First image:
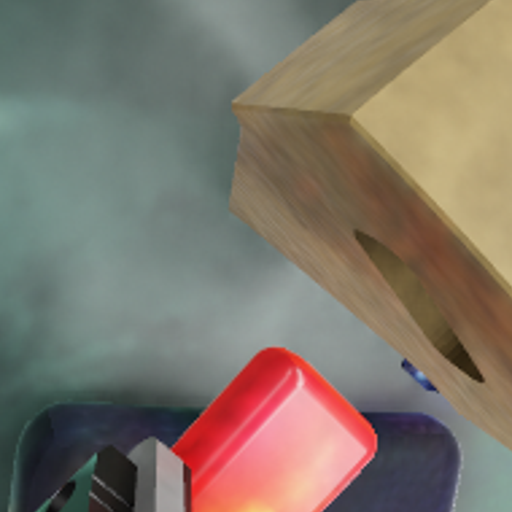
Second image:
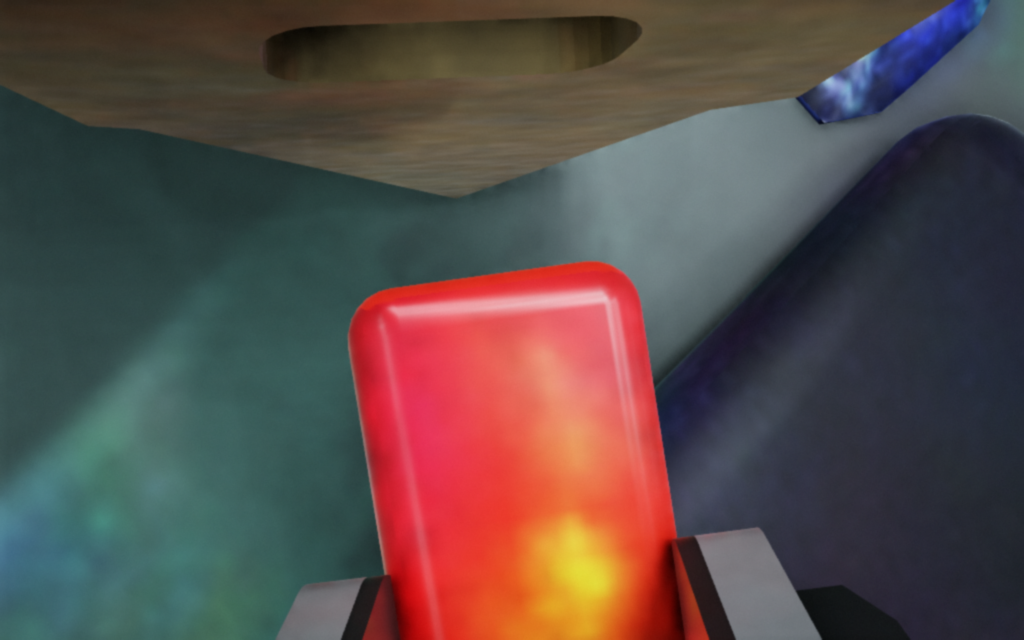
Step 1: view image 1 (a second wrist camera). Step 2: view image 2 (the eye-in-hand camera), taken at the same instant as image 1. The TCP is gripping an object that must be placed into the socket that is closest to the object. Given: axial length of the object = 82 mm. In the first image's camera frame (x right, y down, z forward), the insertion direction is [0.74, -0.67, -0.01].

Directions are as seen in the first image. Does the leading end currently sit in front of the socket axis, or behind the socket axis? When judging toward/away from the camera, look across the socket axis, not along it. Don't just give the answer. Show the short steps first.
The first image: leading end at (334, 388), socket at (420, 308)
The second image: leading end at (483, 274), socket at (447, 52)
Let g be the gap along the axis, d the offset away from the first image's camera, and s the offset downward in the first image
s ≈ 0.0 mm
In the first image it looks 18.0 mm out along the axis: 0.98 g + 0.22 d = 18.0
In the second image it looks 2.0 mm across the axis (right is positive): 0.53 d + 0.85 s = 2.0
Solving: g = 17.5 mm, d = 3.8 mm
Answer: Behind

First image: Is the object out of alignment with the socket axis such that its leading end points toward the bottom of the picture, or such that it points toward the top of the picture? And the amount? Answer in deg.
5 deg up

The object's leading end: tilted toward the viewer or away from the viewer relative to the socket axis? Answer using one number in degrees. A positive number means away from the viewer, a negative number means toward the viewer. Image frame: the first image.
-3

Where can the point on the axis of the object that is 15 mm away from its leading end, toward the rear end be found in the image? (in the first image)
(268, 460)

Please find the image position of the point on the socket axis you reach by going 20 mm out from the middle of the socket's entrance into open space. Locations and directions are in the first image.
(323, 397)

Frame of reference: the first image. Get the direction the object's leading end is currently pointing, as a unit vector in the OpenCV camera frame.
[0.67, -0.74, -0.05]

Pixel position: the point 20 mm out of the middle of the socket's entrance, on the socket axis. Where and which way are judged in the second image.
(460, 304)

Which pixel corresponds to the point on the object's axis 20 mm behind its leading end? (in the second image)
(520, 509)

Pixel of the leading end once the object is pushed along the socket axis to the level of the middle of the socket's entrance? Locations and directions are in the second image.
(472, 62)

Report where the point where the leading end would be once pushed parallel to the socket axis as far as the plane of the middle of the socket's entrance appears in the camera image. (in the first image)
(416, 312)

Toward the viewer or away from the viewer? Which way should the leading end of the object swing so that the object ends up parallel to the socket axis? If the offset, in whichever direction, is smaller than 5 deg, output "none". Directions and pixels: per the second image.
none
